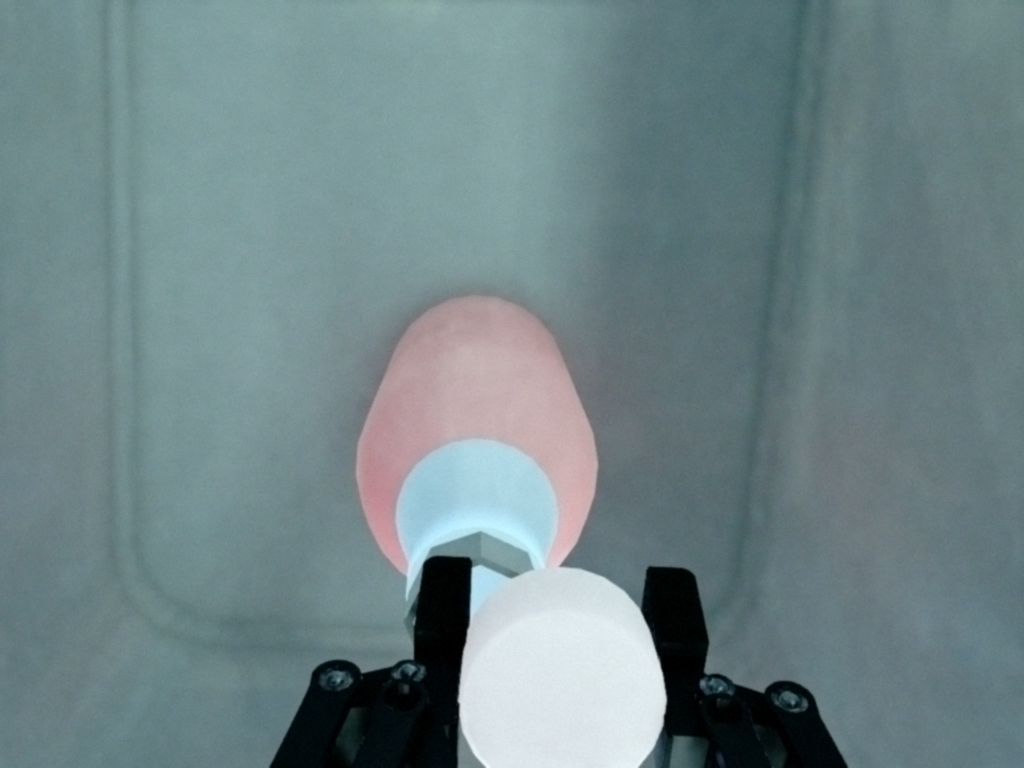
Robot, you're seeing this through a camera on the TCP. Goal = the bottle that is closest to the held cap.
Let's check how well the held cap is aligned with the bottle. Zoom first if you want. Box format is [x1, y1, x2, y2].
[260, 228, 800, 768]
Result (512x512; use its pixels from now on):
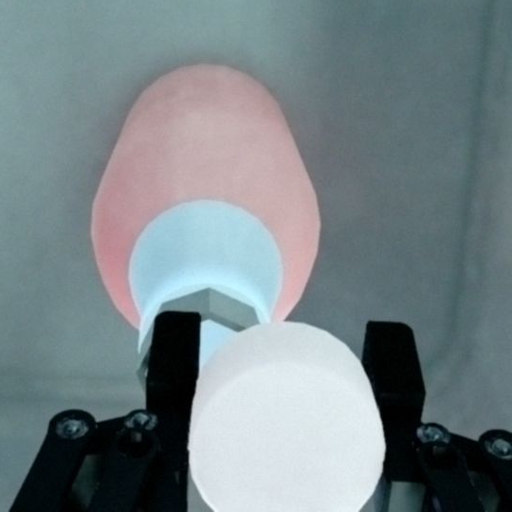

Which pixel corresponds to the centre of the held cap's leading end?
(282, 407)

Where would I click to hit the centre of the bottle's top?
(205, 376)

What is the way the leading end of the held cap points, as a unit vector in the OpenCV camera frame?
[0.00, -0.19, 0.98]

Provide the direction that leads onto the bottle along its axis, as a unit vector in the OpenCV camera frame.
[-0.03, -0.21, 0.98]

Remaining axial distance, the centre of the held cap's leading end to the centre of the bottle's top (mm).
15.0 mm

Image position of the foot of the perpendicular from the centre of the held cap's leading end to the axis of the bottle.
(205, 415)

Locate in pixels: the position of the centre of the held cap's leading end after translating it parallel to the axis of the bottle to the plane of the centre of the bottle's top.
(276, 369)

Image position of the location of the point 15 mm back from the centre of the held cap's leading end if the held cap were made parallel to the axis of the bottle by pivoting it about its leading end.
(289, 451)

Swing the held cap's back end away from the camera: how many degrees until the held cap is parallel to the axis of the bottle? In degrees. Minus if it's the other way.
1

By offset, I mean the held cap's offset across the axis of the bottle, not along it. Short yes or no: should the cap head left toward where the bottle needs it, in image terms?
Yes

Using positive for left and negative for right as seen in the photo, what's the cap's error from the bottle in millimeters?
-12.9 mm

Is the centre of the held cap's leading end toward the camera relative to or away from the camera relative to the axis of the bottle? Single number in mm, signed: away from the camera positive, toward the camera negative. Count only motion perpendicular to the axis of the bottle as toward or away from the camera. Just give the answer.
-0.4
